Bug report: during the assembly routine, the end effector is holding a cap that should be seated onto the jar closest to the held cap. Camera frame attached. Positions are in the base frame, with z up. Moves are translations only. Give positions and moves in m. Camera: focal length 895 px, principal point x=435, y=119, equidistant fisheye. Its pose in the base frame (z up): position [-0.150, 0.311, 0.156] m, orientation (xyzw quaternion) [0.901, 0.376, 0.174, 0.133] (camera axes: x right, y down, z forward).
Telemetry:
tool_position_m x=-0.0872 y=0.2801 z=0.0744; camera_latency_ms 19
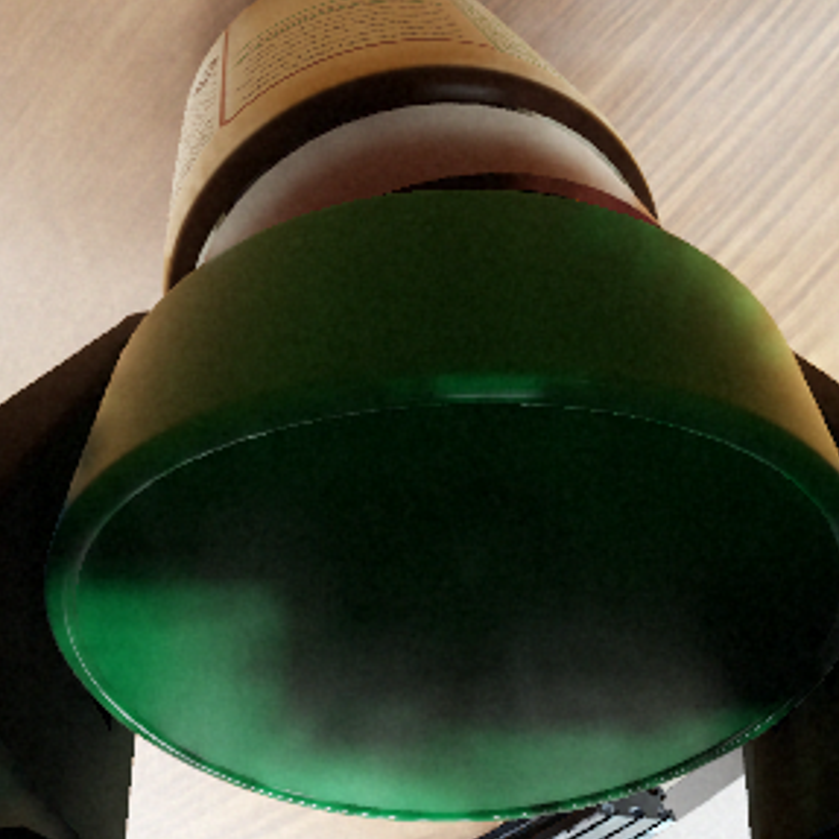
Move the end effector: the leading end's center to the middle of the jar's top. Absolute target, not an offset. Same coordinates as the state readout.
x=-0.0824 y=0.2817 z=0.0602
